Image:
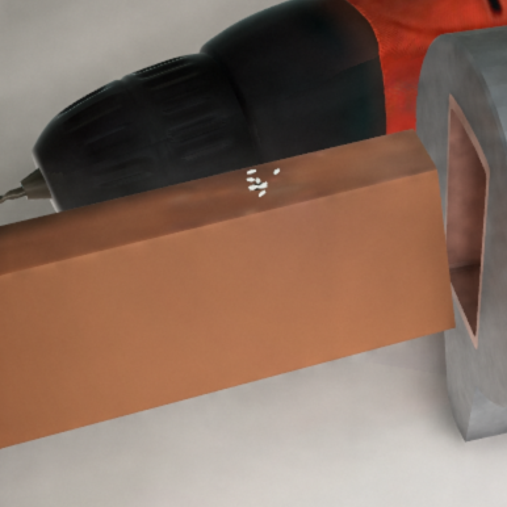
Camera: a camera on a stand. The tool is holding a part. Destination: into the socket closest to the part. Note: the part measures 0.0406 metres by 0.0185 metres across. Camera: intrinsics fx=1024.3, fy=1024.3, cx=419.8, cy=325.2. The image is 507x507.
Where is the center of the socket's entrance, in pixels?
(463, 225)
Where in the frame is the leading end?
(434, 230)
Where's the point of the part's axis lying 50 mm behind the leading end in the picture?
(199, 289)
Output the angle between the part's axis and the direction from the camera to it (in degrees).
80 deg
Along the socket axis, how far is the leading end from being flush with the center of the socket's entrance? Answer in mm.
6.4 mm
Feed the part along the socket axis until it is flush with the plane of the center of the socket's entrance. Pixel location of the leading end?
(463, 225)
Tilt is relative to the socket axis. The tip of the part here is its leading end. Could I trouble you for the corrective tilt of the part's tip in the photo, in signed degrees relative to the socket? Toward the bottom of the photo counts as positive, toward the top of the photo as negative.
+4°
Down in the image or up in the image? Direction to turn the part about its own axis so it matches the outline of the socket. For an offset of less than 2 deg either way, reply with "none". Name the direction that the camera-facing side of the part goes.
down
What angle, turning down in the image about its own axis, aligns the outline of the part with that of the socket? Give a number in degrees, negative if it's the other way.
8
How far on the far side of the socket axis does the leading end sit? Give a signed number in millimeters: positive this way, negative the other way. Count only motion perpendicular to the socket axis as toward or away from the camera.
-0.1
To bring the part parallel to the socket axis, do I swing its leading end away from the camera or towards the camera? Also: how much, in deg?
away, 3 deg
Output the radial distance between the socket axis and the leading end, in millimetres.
0.1 mm
